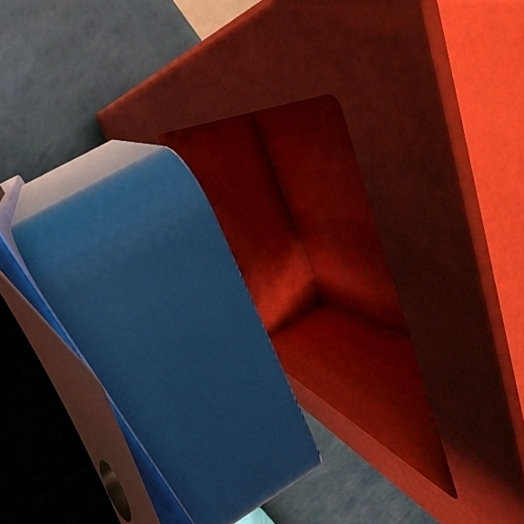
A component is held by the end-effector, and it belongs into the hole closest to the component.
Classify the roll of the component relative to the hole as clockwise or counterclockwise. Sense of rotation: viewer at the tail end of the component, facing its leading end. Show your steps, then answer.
Across its leading end, its midline runs from (133, 140) to (253, 387)
Matched to the hole, that would run from (131, 140) to (256, 391)
So it's rolled about 3° clockwise
=> Clockwise

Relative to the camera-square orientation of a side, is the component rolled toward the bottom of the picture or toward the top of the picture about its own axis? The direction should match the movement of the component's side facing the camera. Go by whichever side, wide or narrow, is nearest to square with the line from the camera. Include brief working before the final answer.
Across its leading end, its midline runs from (133, 140) to (253, 387)
Square to the camera, that would run from (127, 153) to (277, 412)
So it's rolled about 26° toward the bottom of the picture
=> Down

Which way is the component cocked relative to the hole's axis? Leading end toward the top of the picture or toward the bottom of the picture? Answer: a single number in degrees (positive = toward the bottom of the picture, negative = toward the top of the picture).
+1

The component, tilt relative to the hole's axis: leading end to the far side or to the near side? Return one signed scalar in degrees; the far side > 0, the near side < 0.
-4

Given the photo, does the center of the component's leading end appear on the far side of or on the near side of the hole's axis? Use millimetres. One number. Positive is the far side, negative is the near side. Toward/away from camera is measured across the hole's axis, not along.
+4.0
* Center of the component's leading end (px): (201, 280)
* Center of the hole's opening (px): (275, 279)
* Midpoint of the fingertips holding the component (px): (45, 357)
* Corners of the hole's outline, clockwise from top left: (156, 134), (336, 91), (459, 503), (253, 347)
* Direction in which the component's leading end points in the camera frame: [0.86, -0.49, 0.14]
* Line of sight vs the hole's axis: 69°
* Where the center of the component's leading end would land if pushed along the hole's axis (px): (249, 251)
